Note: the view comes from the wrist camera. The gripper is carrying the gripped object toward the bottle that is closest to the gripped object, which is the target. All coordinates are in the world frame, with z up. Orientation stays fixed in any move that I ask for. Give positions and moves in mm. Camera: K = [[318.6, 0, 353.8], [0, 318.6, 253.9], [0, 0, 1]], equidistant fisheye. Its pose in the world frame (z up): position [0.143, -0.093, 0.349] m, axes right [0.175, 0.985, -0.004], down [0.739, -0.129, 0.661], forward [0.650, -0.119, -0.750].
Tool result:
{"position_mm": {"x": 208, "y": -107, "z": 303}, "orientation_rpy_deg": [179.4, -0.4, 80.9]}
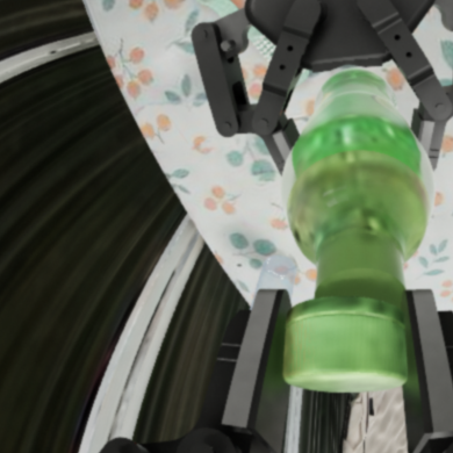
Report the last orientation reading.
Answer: [179.4, -0.4, 80.9]
